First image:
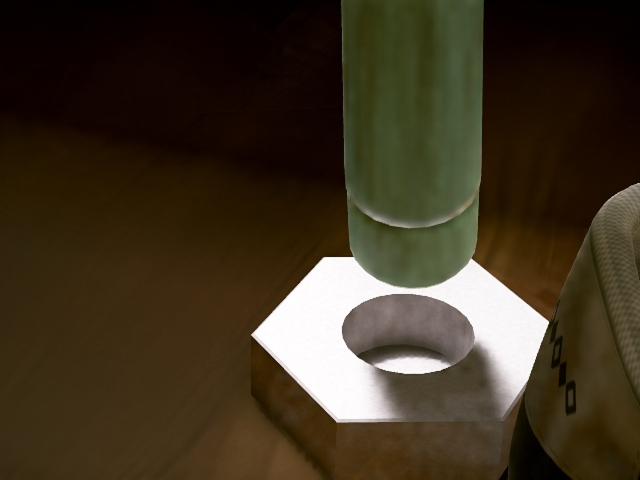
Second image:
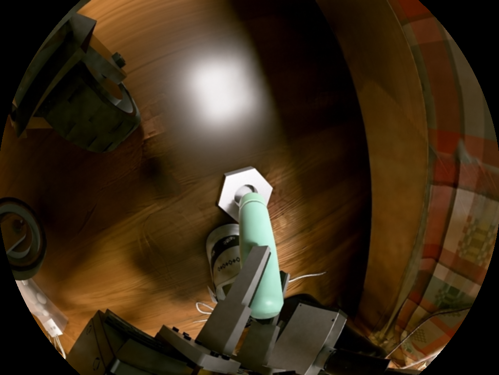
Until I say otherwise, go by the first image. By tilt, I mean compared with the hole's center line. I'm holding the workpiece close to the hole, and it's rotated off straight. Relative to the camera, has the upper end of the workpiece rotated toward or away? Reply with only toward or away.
toward
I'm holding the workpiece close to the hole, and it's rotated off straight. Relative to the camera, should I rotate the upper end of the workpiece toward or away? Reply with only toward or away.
away
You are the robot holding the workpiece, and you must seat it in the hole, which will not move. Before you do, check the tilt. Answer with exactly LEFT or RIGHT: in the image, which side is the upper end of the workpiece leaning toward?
LEFT
